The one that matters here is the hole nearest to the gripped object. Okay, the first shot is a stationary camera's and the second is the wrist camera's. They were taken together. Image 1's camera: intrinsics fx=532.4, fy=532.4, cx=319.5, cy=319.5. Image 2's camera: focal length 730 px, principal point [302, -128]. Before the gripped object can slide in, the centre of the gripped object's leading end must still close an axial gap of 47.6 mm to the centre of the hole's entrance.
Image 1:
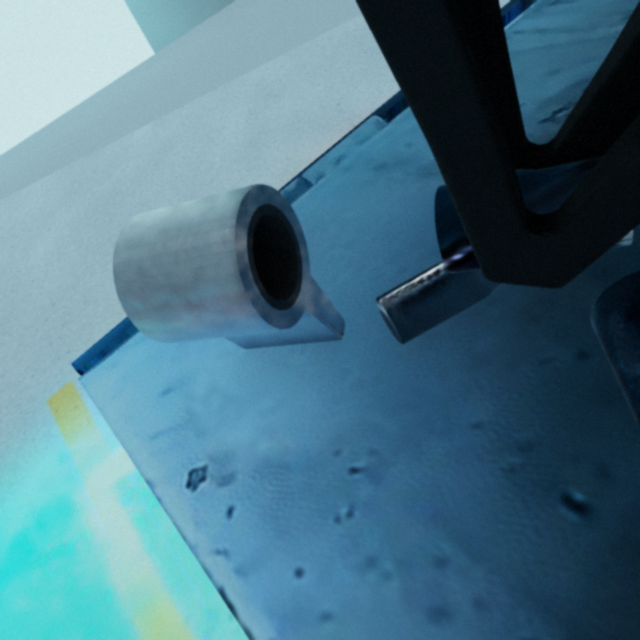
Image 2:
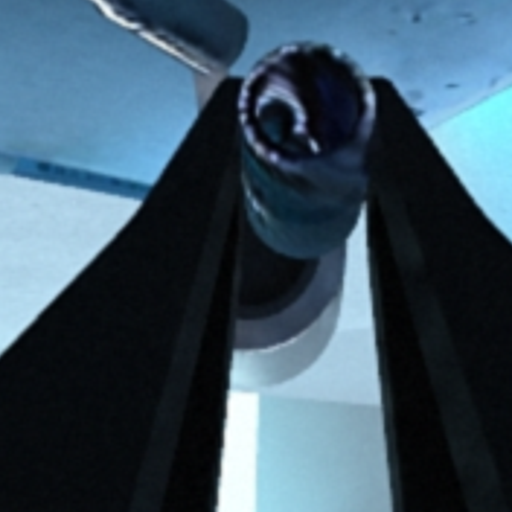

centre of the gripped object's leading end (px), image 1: [445, 229]
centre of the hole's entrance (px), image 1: [277, 257]
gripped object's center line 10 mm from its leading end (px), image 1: [496, 221]
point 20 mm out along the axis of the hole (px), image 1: [345, 245]
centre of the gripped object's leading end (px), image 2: [304, 195]
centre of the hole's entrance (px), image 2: [253, 241]
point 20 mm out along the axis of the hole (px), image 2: [246, 208]
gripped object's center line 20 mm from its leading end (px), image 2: [305, 142]
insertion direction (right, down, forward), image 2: [0.01, 0.68, 0.73]
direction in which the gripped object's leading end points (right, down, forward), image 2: [-0.01, 0.68, 0.74]
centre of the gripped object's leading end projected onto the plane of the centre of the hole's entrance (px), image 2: [305, 279]
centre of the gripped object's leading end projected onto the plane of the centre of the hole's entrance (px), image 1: [251, 264]
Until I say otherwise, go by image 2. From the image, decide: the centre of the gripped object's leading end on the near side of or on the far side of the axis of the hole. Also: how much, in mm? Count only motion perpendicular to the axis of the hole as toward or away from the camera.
near side, 9 mm
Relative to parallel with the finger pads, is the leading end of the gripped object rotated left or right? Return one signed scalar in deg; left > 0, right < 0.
-0.2
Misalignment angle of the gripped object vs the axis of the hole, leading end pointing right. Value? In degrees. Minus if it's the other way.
-1.0
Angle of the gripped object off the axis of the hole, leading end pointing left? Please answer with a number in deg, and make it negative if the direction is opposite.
+1.0
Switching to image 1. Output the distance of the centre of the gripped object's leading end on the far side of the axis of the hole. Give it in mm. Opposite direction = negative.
-13
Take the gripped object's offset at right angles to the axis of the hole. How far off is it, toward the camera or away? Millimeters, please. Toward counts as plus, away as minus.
+13 mm
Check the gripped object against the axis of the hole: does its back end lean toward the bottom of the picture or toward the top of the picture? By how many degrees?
down, 0.3°
